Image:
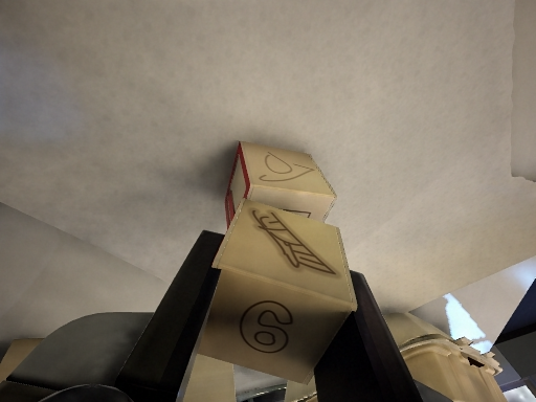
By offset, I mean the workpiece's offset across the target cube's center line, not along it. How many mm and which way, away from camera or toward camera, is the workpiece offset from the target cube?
1.4 mm away from the camera.
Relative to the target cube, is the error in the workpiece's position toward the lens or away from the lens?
Away from the lens
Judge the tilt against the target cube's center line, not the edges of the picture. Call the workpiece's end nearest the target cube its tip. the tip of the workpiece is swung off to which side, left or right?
right
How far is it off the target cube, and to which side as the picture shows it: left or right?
4.0 mm to the left
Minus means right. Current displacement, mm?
4.0 mm
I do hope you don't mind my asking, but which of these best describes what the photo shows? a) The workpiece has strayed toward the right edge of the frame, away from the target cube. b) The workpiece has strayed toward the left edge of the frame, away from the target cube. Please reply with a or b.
b
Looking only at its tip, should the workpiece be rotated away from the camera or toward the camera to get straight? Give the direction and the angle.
Toward the camera, 17°
